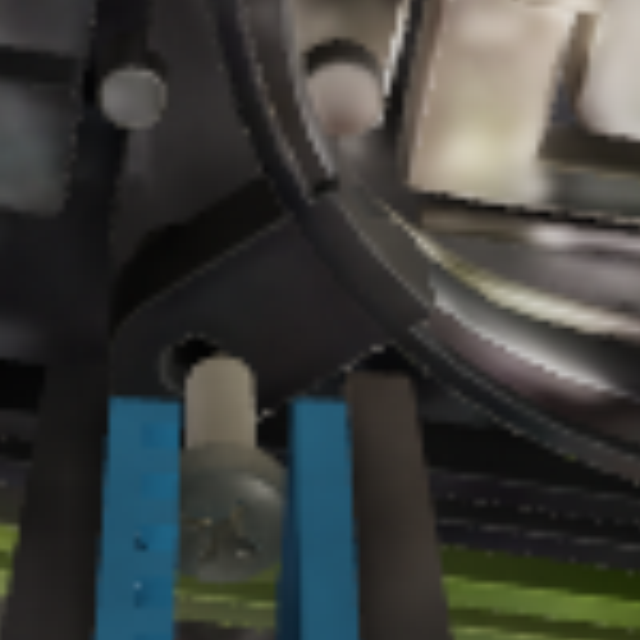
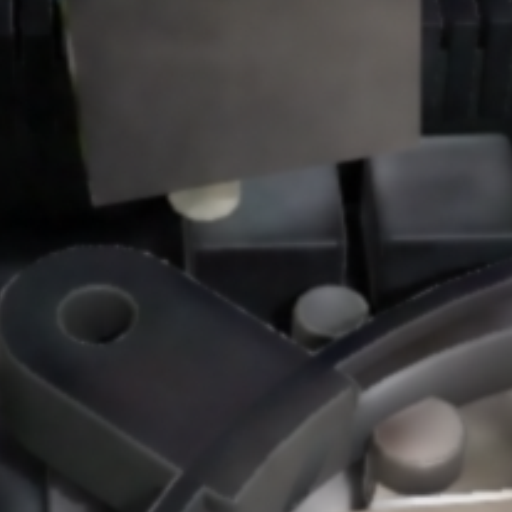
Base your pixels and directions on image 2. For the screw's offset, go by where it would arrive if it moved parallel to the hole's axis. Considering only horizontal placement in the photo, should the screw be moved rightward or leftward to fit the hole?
It should be moved leftward.
